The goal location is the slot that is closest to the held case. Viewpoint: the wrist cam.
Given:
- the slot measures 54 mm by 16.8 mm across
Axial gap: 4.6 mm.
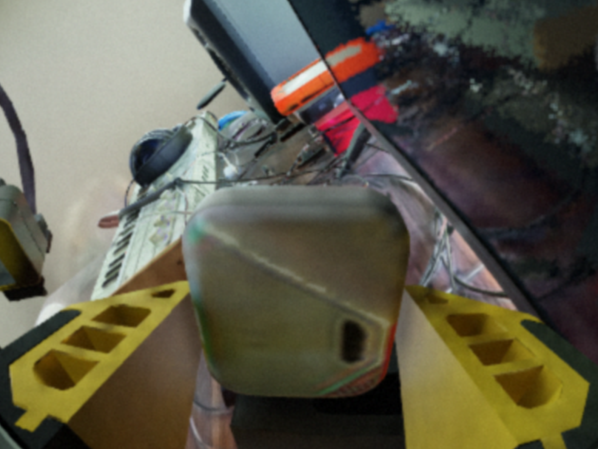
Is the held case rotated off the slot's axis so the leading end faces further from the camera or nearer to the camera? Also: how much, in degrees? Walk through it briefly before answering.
Leading end at (297, 382)
50 mm back along its center line: (295, 250)
If it were straight, that would be at (300, 268)
The difference has a component of 18.9 px further from the camera
At about 2.93 px/mm, that's 18.9 / 2.93 = 6.5 mm
Its back end leans asin(6.5 / 50) = 7° that way, so its leading end points nearer to the camera
=> 7° nearer

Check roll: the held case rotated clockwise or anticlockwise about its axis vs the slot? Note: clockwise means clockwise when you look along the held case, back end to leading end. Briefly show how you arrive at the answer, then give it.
Across its leading end, its midline runs from (234, 379) to (360, 381)
Matched to the slot, that would run from (235, 377) to (360, 384)
So it's rolled about 3° anticlockwise
=> anticlockwise
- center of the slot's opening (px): (394, 393)
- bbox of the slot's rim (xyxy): [311, 369, 473, 413]
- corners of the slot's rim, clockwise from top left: (314, 370), (464, 369), (473, 409), (311, 413)
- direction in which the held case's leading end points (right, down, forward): [0.01, 0.93, 0.38]
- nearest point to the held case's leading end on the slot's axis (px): (397, 386)
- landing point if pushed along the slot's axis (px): (297, 389)
